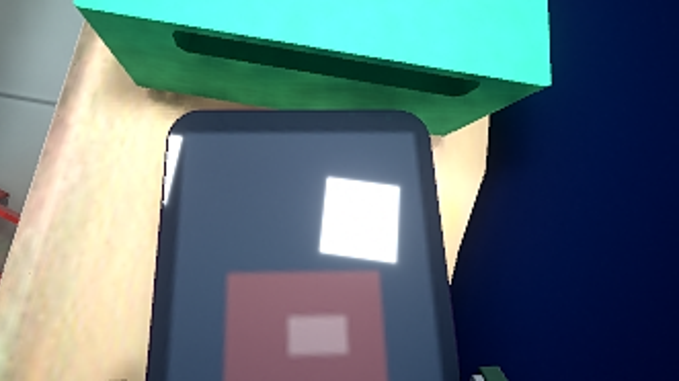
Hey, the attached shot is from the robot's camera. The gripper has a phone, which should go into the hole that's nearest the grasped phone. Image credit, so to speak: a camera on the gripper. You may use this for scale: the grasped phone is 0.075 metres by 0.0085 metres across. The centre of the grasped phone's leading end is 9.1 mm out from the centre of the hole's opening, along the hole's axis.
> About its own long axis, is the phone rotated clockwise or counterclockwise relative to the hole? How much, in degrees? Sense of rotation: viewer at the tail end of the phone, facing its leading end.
3 deg counterclockwise

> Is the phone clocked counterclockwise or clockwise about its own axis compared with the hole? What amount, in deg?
3 deg counterclockwise

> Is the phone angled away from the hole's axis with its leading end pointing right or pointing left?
Left

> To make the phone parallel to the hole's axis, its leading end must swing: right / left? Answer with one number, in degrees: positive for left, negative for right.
-9

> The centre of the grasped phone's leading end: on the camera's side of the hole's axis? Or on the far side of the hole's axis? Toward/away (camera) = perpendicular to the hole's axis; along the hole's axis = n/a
Far side

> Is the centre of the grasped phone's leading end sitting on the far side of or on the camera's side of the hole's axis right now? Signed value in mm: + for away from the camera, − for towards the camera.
15.8

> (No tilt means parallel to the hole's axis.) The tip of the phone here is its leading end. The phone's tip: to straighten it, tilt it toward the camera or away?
Toward, by 2°.

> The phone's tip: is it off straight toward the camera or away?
Away, by 2°.
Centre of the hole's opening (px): x=325, y=65
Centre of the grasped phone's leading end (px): x=299, y=111
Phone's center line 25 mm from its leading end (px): x=301, y=198
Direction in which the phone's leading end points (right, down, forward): [-0.01, -0.93, 0.36]
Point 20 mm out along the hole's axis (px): x=315, y=139
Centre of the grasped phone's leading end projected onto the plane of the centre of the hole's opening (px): x=303, y=82
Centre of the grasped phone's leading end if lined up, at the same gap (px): x=321, y=98
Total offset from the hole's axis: 16.7 mm
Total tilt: 9 deg
